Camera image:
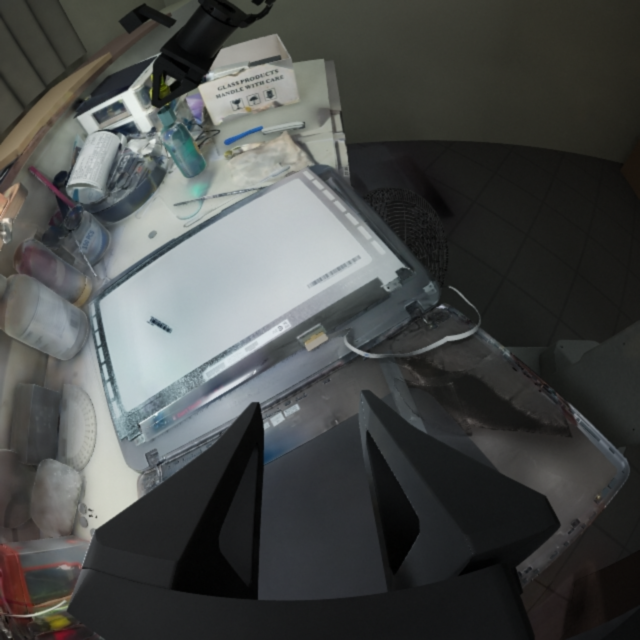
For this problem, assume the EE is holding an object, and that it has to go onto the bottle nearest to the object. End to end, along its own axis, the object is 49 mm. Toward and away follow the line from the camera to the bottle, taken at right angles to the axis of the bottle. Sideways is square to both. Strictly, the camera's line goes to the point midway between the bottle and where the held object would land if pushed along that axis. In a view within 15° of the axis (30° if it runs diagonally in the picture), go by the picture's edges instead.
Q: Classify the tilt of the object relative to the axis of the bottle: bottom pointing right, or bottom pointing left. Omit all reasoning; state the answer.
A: Left

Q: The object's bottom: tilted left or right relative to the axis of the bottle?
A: Left

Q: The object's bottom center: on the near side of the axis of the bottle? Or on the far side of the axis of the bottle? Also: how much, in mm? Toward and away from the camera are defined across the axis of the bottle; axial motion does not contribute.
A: Can't tell exactly from this view: probably between 2.0 mm to the near side and 17.0 mm to the far side. I'd look again from closer, or from another side.
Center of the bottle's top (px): (163, 110)
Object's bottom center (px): (162, 102)
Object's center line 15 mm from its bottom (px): (160, 94)
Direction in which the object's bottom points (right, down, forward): [-0.14, 0.38, 0.91]
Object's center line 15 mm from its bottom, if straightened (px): (158, 94)
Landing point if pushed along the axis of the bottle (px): (164, 108)
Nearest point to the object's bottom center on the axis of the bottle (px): (161, 104)
